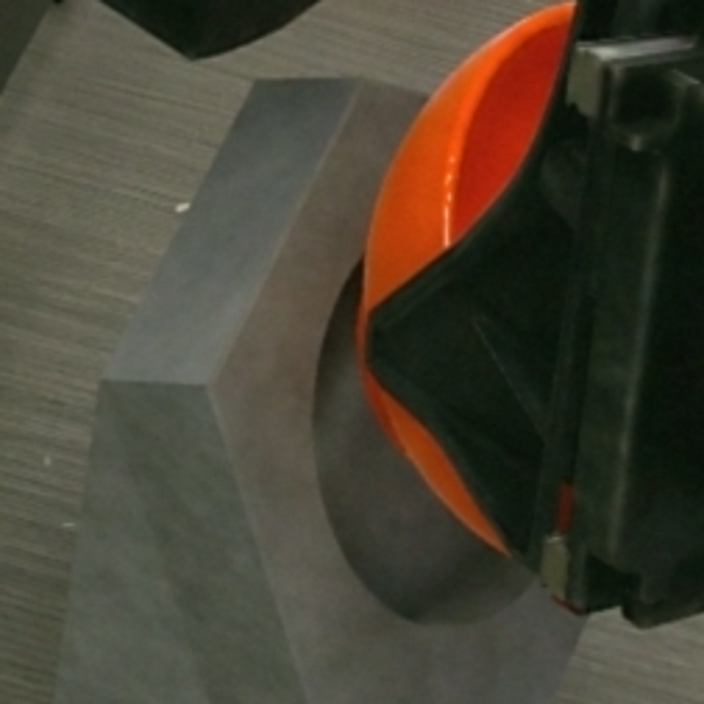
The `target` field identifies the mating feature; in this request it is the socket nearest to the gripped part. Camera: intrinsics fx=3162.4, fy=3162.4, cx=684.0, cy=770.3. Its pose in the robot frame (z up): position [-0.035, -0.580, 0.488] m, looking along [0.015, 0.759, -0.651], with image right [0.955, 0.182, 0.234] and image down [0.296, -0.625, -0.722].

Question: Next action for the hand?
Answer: Swing the gripped part's tail end 14 degrees toward the bottom of the picture and 3 degrees further from the camera, pivoting on its leading end. Shift the gripped part 10.3 mm toward the bottom of the picture and 13.0 mm further from the camera. Then slide it straight in.
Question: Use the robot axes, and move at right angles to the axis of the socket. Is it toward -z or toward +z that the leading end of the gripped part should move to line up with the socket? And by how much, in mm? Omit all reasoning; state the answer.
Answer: -z, 12.7 mm
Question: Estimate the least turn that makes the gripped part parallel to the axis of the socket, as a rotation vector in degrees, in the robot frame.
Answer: [7, 12, -2]
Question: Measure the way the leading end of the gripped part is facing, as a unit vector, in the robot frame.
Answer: [-0.68, 0.27, -0.68]
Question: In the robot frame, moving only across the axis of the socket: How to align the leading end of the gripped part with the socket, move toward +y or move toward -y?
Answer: +y
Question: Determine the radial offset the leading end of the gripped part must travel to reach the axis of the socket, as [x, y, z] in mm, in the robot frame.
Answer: [9.8, 4.3, -12.7]
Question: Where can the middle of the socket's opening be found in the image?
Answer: (459, 415)
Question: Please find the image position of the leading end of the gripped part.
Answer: (442, 362)
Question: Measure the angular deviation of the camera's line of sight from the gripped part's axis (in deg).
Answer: 48 degrees
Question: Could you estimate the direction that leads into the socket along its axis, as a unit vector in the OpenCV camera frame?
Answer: [-0.80, -0.11, 0.58]
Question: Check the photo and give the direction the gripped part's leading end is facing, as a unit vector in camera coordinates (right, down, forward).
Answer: [-0.76, 0.12, 0.64]
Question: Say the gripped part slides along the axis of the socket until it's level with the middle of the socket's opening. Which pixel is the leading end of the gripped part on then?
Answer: (419, 361)
